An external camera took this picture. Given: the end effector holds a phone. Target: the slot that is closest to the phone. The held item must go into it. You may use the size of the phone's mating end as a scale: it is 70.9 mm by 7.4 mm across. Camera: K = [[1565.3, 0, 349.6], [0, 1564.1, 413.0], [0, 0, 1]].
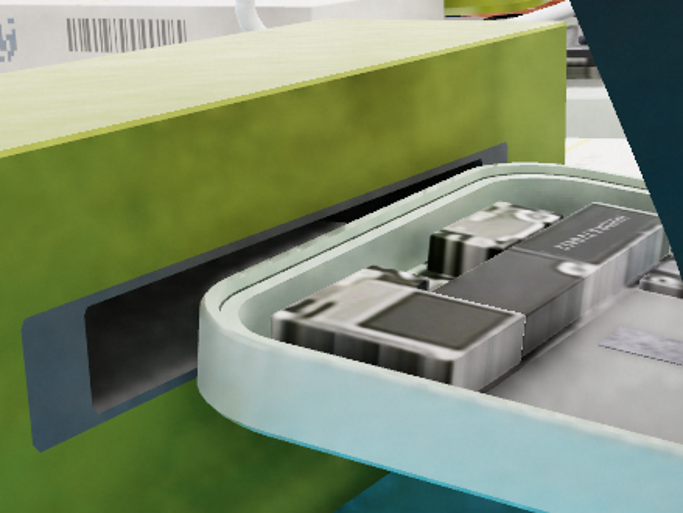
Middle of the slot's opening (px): (324, 262)
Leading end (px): (356, 252)
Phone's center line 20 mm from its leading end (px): (551, 296)
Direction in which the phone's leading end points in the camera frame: [-0.88, -0.24, 0.42]
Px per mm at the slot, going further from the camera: 5.2
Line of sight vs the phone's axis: 64 degrees
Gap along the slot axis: 2.2 mm
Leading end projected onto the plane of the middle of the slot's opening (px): (336, 250)
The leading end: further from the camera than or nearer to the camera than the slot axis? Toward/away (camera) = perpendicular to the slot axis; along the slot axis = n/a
Further
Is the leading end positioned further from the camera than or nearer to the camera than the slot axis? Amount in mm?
2.0 mm further
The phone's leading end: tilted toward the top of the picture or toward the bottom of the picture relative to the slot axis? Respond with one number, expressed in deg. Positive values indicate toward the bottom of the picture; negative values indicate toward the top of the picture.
-7
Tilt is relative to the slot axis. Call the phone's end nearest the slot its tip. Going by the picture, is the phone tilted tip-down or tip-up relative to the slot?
tip-up
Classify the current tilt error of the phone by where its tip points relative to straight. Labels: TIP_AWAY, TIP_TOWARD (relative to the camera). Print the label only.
TIP_TOWARD
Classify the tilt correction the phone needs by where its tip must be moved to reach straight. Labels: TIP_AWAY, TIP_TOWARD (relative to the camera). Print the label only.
TIP_AWAY
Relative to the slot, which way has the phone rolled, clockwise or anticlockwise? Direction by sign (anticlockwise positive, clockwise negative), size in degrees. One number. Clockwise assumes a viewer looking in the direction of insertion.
1
